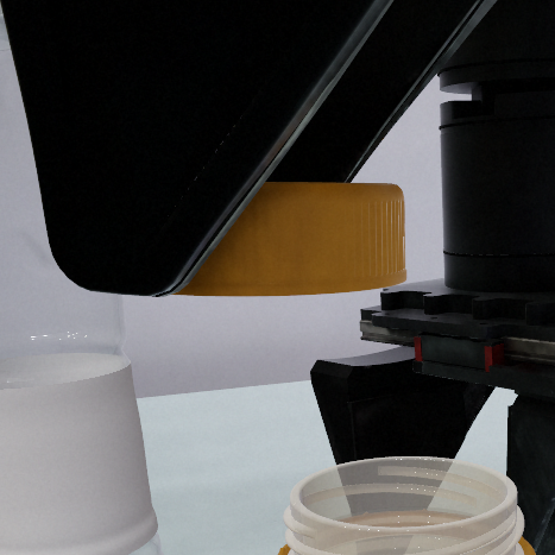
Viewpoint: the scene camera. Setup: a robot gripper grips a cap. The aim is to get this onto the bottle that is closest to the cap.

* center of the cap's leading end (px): [260, 278]
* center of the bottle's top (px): [404, 487]
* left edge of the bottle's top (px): [288, 494]
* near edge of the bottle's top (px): [415, 529]
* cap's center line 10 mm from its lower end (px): [255, 198]
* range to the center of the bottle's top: 12.2 cm
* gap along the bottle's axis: 29.7 mm
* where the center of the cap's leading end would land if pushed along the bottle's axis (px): [279, 486]
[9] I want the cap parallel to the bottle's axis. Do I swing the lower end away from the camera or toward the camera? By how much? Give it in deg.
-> 1° toward
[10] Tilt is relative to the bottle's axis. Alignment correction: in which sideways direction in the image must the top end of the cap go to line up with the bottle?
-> Left
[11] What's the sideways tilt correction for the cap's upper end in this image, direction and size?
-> Left, 2°
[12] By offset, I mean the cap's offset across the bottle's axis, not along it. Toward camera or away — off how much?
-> 3.8 mm away from the camera.
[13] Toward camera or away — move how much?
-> 3.8 mm toward the camera.
